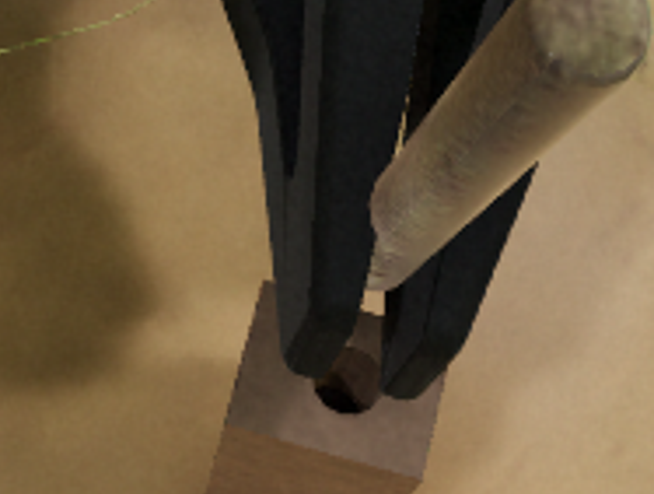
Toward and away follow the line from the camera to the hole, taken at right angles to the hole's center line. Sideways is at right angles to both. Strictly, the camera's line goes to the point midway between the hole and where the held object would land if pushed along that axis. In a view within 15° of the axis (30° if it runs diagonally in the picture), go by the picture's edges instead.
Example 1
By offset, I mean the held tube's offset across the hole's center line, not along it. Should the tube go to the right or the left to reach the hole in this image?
The right
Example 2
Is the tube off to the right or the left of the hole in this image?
The left
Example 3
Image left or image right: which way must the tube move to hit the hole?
Image right
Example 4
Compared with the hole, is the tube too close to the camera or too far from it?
Too far
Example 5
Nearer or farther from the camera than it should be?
farther
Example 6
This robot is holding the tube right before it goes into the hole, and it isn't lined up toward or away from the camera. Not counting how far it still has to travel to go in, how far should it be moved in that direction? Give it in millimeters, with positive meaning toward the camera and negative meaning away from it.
+1.2 mm
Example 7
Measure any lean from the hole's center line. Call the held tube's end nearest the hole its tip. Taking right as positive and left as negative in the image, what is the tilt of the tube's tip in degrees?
-5°
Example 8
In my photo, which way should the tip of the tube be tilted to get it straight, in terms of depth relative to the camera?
Toward the camera
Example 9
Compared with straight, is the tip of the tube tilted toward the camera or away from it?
The tip is tilted 8° away from the camera.
